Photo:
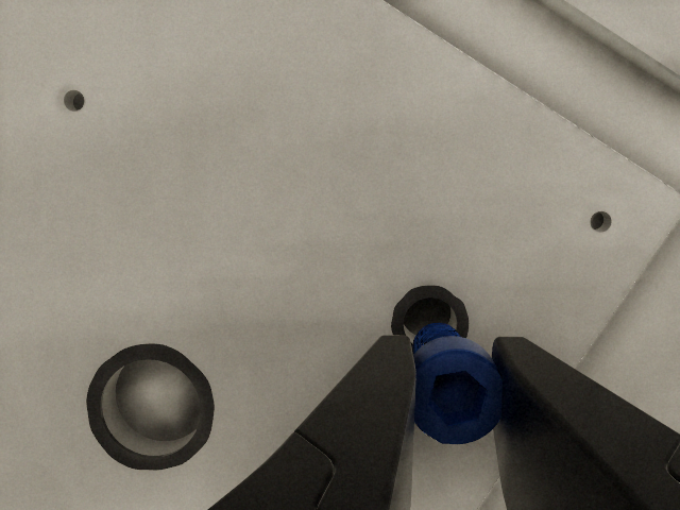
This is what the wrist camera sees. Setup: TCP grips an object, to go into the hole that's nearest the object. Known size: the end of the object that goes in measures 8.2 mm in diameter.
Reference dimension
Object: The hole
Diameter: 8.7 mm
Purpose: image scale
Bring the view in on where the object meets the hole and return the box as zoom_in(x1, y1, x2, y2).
zoom_in(380, 250, 550, 420)
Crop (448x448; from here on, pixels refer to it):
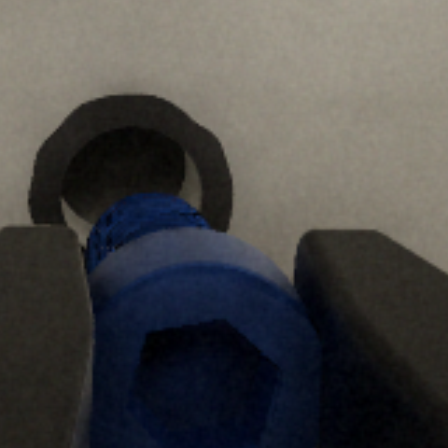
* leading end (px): [149, 253]
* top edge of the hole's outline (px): [132, 126]
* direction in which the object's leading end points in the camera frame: [0.03, -0.12, 0.99]
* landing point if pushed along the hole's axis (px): [148, 250]
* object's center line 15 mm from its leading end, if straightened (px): [173, 316]

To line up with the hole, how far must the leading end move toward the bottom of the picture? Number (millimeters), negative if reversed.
-3

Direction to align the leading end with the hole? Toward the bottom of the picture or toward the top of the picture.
up

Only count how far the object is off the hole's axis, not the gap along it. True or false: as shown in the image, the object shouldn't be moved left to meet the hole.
False

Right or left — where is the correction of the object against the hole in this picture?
Left
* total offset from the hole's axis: 4 mm
